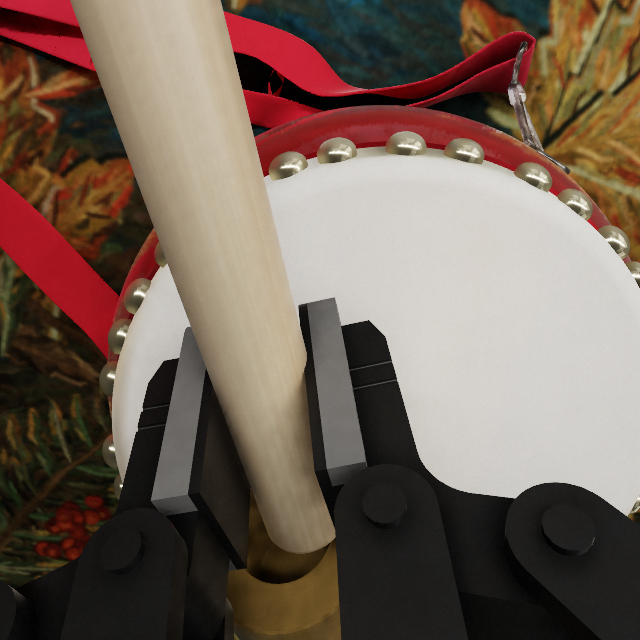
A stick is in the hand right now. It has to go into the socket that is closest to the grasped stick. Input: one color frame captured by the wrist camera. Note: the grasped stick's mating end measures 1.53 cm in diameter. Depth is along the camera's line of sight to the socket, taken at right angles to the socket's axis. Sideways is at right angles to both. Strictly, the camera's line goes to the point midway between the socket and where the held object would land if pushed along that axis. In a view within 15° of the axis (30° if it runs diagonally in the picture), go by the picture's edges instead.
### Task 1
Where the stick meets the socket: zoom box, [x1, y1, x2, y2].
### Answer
[70, 280, 430, 640]
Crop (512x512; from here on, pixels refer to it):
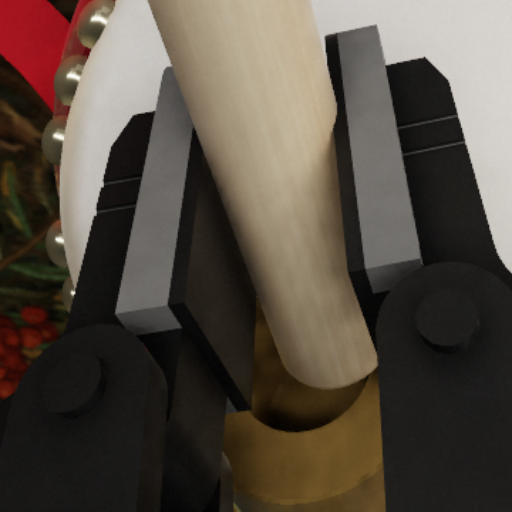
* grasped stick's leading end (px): [337, 345]
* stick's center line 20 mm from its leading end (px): [303, 233]
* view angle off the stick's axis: 42°
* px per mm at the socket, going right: 7.5
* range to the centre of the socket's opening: 11.3 cm
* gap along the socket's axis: 2.6 mm
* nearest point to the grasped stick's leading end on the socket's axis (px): [298, 350]
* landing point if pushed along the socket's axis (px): [341, 354]
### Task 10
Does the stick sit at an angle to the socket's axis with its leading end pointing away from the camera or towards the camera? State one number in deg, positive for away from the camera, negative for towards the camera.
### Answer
-12
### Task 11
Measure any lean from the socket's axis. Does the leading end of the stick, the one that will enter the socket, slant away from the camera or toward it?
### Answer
toward
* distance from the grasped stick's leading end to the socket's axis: 5.2 mm
